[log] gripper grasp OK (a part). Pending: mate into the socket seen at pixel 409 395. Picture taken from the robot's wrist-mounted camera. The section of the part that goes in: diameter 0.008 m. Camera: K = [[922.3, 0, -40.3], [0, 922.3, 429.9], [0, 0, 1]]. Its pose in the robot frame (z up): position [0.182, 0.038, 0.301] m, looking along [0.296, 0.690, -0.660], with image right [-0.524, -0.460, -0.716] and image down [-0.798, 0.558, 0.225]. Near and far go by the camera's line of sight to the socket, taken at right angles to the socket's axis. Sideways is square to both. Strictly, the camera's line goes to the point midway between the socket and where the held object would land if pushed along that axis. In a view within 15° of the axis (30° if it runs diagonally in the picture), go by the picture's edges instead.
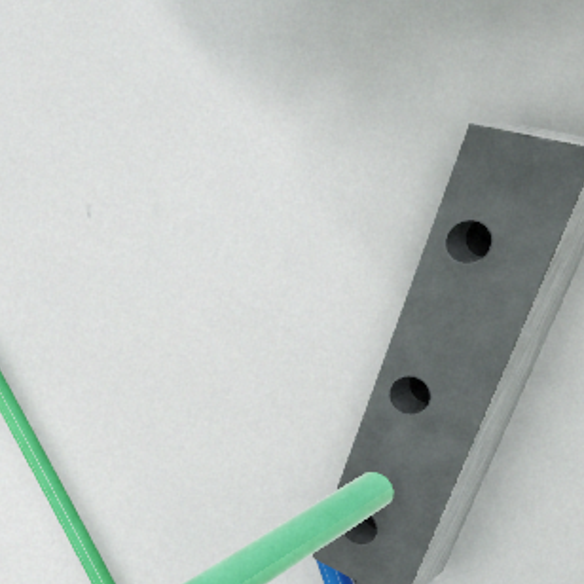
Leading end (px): (375, 489)
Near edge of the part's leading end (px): (389, 481)
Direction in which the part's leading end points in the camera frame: [0.76, -0.28, 0.58]
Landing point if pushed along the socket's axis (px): (433, 452)

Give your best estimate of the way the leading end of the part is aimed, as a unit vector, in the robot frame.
[-0.01, -0.10, -0.99]

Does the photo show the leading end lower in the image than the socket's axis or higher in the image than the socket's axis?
Lower

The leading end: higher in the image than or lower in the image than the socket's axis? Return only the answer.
Lower

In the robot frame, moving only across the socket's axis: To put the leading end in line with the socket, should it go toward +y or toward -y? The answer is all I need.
-y

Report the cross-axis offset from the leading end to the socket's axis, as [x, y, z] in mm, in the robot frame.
[14.2, -4.5, 0.0]

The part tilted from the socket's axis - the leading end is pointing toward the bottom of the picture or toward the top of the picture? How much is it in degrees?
0°

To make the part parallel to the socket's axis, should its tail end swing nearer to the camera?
Yes

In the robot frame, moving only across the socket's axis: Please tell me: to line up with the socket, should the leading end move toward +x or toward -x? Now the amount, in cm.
+x, 1.42 cm
